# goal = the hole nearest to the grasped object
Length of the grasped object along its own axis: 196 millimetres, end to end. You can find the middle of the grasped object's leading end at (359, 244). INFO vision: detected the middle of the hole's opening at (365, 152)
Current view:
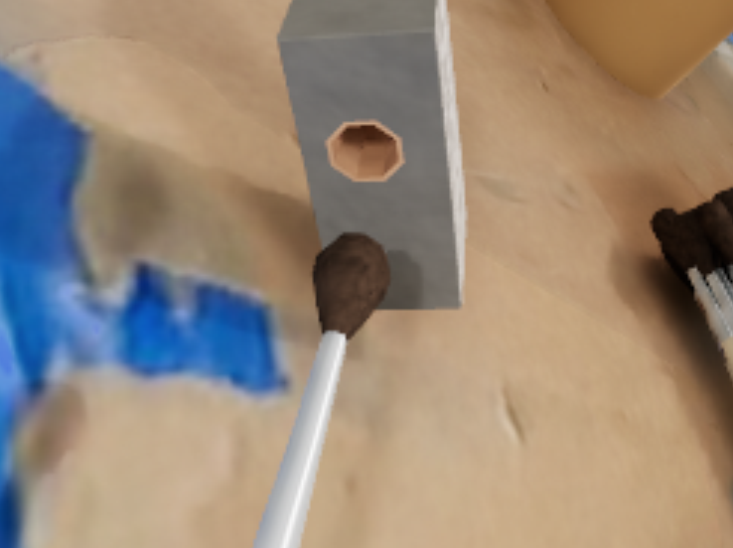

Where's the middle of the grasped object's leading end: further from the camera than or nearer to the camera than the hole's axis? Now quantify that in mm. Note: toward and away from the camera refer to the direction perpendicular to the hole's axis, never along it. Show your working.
Leading end at (359, 244), hole at (365, 152)
Gap along the axis ≈ 29.9 mm
Pushed straight in, it lands at (378, 138)
Its miss has a component of 15.6 px nearer to the camera
Scale that way ≈ 4.12 px/mm
Offset = 15.6 / 4.12 = 3.8 mm
Answer: nearer, 3.8 mm
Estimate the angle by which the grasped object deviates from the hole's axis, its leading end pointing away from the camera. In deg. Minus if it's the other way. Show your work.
If it were straight, the grasped object would be seen about 44° from end-on
It's seen about 48° from end-on
Its rear end leans 48 - 44 = 4° further from the camera, so its leading end points nearer to the camera
Answer: -4
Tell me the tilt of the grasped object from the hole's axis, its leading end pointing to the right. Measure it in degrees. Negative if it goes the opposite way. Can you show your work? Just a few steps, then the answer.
Leading end at (359, 244)
30 mm back along its center line: (319, 393)
If it were straight, that would be at (333, 387)
The difference has a component of 12.5 px to the left
At about 7.07 px/mm, that's 12.5 / 7.07 = 1.8 mm
Its rear end leans asin(1.8 / 30) = 3° that way, so its leading end points to the right
Answer: 3
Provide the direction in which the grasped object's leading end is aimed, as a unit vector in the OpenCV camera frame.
[0.23, -0.57, 0.79]
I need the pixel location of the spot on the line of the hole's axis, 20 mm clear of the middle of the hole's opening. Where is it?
(352, 219)
